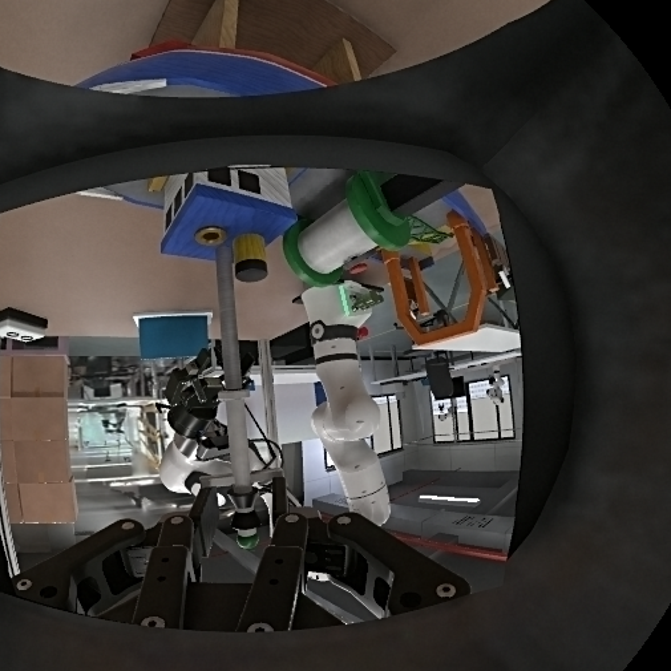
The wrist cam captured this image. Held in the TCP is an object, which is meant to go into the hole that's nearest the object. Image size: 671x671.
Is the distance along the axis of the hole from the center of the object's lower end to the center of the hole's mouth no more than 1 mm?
no
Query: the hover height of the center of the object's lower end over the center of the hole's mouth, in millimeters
5
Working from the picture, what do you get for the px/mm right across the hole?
2.0
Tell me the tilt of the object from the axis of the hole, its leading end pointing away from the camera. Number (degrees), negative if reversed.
-6
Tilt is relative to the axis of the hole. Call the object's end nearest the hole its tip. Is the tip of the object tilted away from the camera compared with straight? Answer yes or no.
no
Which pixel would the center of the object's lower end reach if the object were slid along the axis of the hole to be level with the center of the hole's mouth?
[222, 237]
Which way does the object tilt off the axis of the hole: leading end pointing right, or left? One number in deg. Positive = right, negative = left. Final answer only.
0
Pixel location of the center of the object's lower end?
[222, 246]
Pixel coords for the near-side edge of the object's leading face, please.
[222, 243]
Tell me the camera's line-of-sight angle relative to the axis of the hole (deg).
59
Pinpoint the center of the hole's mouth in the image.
[211, 237]
